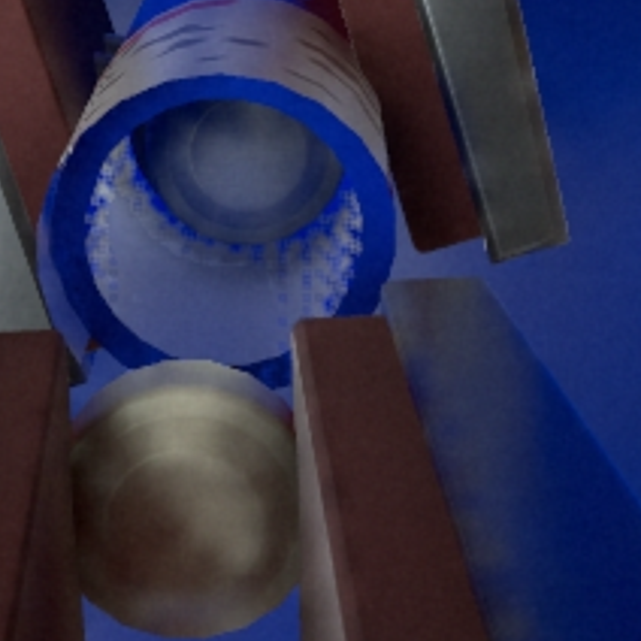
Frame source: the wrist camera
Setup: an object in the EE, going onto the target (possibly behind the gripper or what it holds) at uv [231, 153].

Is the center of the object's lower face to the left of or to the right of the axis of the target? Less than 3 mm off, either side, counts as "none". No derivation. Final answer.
none
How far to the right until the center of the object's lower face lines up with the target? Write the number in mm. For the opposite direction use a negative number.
0.0
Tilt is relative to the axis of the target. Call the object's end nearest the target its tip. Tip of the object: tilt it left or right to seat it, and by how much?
Right by 4°
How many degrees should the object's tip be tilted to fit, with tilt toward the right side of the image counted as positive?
4°
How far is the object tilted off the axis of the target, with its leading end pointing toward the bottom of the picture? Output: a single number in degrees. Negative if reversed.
0
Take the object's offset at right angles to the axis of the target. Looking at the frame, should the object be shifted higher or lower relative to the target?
Higher
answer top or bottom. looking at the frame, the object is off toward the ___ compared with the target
bottom
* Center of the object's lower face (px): (186, 482)
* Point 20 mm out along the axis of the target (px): (196, 279)
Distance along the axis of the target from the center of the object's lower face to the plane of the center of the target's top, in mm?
Unclear when looking along the axis: probably 19 to 30 mm. A look from the side would settle it.
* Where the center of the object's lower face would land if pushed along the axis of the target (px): (229, 285)
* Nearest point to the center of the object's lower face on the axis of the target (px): (187, 312)
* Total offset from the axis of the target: 6.0 mm
